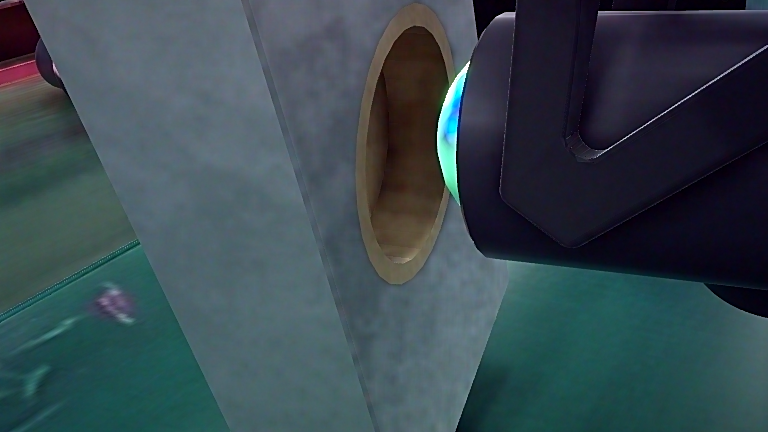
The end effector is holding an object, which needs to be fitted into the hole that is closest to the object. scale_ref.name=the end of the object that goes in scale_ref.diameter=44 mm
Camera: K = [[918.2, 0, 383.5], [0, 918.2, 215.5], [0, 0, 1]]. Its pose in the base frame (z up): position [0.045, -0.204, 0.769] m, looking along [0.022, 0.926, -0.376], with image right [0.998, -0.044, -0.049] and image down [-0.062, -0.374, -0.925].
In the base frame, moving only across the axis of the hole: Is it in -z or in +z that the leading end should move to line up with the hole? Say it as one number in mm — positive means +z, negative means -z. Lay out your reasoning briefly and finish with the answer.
Move down in the image ≈ 2.7 mm, along [-0.14, -0.29, -0.95]
Move away from the camera ≈ 2.2 mm, along [0.40, 0.86, -0.32]
z: 2.7 × -0.95 + 2.2 × -0.32 = -3.3 mm
Final answer: -3.3

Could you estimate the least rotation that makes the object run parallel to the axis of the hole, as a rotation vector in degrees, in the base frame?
[1, 2, 3]

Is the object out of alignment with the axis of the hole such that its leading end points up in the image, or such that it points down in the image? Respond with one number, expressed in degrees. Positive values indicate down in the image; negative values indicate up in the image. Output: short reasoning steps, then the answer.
Leading end at (446, 134)
50 mm back along its center line: (733, 149)
If it were straight, that would be at (734, 155)
The difference has a component of 5.5 px up in the image
At about 6.16 px/mm, that's 5.5 / 6.16 = 0.9 mm
Its back end leans asin(0.9 / 50) = 1° that way, so its leading end points down in the image
Final answer: 1

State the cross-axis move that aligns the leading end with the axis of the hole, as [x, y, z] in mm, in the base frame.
[0.5, 1.1, -3.2]

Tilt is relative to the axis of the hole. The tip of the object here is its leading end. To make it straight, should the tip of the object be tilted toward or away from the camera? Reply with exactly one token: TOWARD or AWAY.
TOWARD

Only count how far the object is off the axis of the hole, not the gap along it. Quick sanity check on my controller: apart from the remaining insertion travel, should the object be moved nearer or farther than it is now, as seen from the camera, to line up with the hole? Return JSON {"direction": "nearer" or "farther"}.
{"direction": "farther"}

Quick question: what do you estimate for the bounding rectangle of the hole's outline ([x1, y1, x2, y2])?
[365, 25, 451, 263]

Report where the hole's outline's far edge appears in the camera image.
(450, 148)

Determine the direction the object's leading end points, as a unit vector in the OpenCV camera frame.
[-0.89, -0.09, 0.44]

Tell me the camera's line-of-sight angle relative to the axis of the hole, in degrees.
69

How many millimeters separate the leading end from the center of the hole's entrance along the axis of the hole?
7.2 mm

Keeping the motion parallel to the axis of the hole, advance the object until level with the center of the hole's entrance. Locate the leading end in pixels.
(410, 131)
